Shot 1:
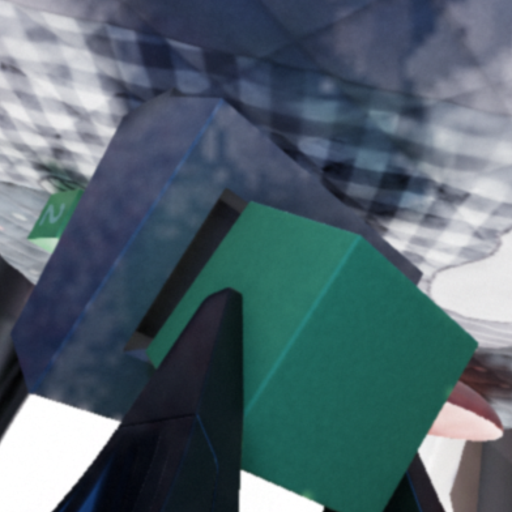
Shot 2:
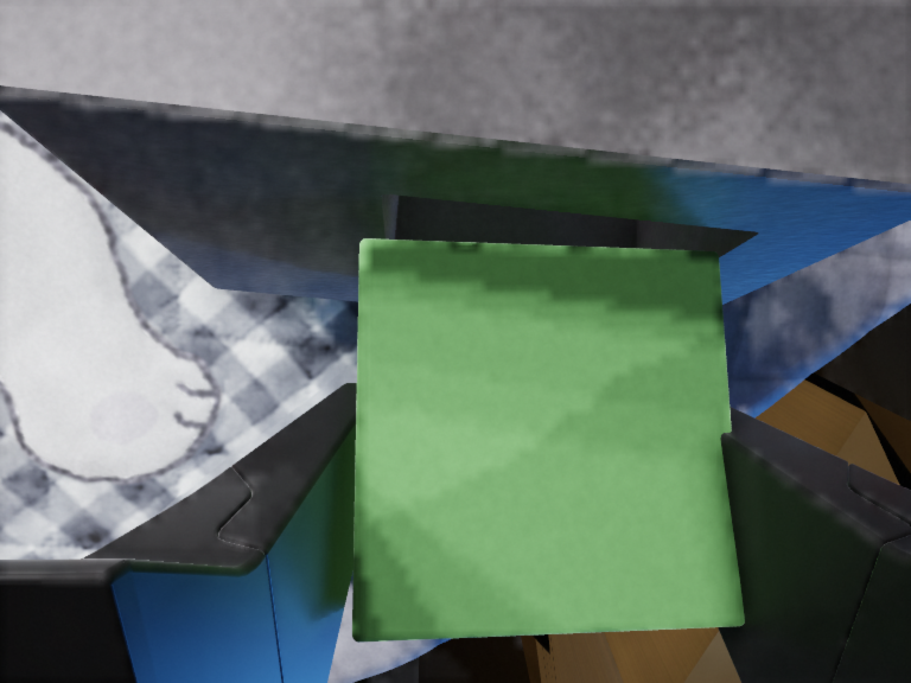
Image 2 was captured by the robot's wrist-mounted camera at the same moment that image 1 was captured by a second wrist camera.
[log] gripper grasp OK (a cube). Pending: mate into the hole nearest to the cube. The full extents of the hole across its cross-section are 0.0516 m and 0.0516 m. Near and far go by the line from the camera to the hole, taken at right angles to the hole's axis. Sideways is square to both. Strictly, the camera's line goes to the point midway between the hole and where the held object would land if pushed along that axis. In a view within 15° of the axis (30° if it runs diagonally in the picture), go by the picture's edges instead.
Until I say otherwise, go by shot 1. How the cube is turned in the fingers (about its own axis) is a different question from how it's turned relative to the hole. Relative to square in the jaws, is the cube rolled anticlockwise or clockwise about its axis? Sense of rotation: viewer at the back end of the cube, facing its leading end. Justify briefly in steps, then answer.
Across its leading end, its midline runs from [212, 388] to [306, 246]
Square in the fingers, that would run from [218, 391] to [301, 242]
So it's rolled about 5° clockwise
So: Clockwise
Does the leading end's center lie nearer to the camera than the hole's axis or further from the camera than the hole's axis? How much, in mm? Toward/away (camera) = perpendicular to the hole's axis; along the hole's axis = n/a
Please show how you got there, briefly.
Shot 1: leading end at [261, 315], hole at [242, 305]
Shot 2: leading end at [508, 288], hole at [536, 265]
Let g be the gap along the axis, d the offset away from shot 1's camera, and s the offset downward in shot 1
s ≈ -0.5 mm
In shot 1 it looks 6.3 mm out along the axis: 0.6 g + 0.8 d = 6.3
In shot 2 it looks 4.1 mm out along the axis: 0.96 g - 0.07 d - 0.27 s = 4.1
Solving: g = 4.5 mm, d = 4.5 mm
So: Further, 4.5 mm
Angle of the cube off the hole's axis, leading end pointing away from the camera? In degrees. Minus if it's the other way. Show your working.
Leading end at [261, 315]
30 mm back along its center line: [316, 356]
If it were straight, that would be at [323, 358]
The difference has a component of 7.0 px nearer to the camera
At about 2.83 px/mm, that's 7.0 / 2.83 = 2.5 mm
Its back end leans asin(2.5 / 30) = 5° that way, so its leading end points further from the camera
So: 5
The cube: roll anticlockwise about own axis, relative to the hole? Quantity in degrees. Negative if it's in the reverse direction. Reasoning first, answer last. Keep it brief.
Across its leading end, its midline runs from [212, 388] to [306, 246]
Matched to the hole, that would run from [216, 390] to [303, 244]
So it's rolled about 3° clockwise
So: -3
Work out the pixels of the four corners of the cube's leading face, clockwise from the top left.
[249, 199], [355, 286], [271, 419], [143, 351]
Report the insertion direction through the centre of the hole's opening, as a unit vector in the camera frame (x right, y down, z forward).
[-0.55, -0.20, 0.81]
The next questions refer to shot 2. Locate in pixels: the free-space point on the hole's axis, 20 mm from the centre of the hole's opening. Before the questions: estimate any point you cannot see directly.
[529, 380]
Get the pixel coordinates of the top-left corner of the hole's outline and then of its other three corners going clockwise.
[381, 193], [761, 232], [633, 309], [390, 286]
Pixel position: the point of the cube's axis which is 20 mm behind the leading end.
[510, 405]
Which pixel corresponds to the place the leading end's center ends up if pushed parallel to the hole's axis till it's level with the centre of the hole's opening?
[509, 263]
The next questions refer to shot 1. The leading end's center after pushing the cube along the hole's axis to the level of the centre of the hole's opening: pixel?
[253, 310]
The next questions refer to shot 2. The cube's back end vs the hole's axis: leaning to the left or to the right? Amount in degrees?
Right, 5°
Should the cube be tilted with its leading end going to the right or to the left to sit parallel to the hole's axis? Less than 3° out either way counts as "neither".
Right
